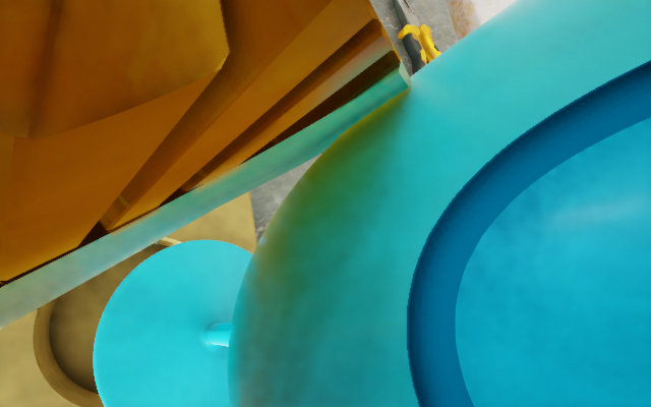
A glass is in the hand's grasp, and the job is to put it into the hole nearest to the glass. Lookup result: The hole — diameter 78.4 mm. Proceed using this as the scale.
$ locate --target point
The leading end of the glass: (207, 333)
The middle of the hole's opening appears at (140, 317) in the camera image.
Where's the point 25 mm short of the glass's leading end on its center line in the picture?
(234, 334)
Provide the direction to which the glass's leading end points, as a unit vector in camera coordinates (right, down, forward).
[-0.63, 0.27, 0.73]
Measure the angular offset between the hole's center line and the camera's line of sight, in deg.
2
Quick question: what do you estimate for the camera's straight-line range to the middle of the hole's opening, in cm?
18.8 cm
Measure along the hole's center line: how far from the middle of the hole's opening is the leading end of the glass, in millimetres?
Hard to tell when looking along the axis: roughly 25 to 45 mm. A side view would settle it.
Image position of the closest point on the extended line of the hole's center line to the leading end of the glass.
(141, 322)
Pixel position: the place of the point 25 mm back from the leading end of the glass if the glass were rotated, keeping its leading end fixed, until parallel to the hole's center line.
(220, 340)
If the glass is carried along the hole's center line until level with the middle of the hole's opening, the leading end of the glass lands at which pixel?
(193, 326)
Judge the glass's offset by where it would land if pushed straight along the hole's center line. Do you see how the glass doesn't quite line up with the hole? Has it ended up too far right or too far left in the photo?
It's ended up too far right.
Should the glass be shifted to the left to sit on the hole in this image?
Yes
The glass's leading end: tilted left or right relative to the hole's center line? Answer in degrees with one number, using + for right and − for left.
-11
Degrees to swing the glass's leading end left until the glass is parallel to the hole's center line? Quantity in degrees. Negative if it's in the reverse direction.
-11
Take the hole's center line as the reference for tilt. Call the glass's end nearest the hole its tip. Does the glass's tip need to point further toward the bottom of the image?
No
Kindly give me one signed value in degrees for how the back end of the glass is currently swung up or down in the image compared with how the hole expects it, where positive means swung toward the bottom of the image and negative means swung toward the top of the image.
-3°
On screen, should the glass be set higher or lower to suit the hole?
higher
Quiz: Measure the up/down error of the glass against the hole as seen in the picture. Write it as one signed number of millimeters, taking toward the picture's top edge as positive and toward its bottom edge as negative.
-5.0 mm
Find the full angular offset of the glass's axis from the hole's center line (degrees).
12
